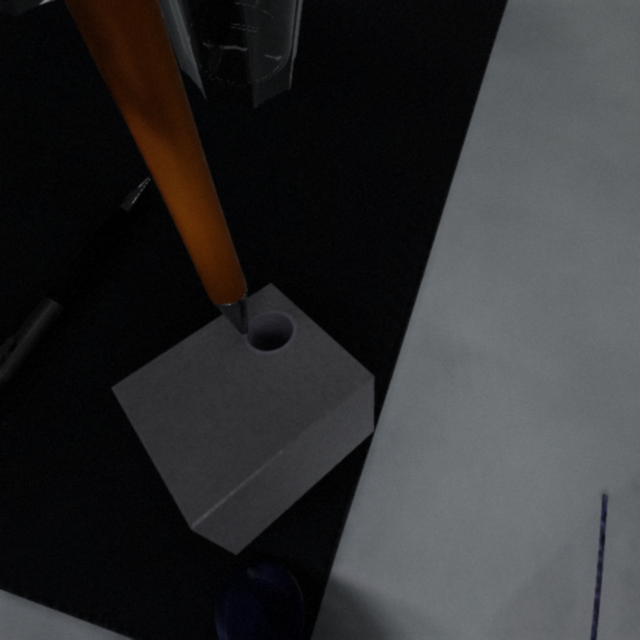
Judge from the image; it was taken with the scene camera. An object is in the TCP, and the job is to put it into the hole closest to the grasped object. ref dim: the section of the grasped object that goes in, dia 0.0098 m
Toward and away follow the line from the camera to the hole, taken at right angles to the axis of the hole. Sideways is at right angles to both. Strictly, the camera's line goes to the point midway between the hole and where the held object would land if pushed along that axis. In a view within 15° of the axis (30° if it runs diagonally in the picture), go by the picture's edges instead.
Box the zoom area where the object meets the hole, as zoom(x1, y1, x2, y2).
zoom(140, 210, 300, 370)
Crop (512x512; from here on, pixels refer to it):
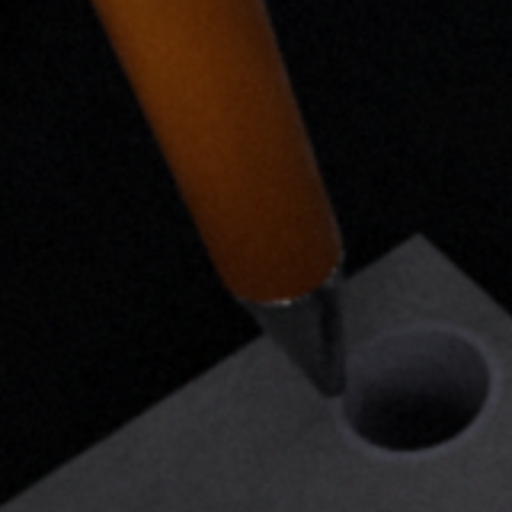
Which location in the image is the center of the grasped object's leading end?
x=333, y=388
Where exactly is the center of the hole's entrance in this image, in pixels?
x=415, y=388
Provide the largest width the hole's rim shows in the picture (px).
151 px
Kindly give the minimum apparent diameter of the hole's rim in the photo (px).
117 px
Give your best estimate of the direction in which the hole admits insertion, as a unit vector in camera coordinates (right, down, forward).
[0.10, 0.61, 0.79]
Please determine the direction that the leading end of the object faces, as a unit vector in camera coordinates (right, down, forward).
[0.08, 0.60, 0.79]
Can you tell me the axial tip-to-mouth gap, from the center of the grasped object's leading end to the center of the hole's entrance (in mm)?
0.9 mm
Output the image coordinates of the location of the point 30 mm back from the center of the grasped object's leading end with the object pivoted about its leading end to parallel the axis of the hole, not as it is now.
x=228, y=143
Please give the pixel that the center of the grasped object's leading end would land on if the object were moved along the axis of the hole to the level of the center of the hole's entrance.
x=335, y=394
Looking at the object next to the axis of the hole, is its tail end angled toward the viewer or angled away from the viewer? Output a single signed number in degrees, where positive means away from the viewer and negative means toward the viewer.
-1.0
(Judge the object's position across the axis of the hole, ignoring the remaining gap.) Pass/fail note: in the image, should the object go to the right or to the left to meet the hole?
To the right
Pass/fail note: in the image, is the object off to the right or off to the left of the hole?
Off to the left
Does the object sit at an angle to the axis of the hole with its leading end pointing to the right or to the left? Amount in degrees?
Left, 1.0°
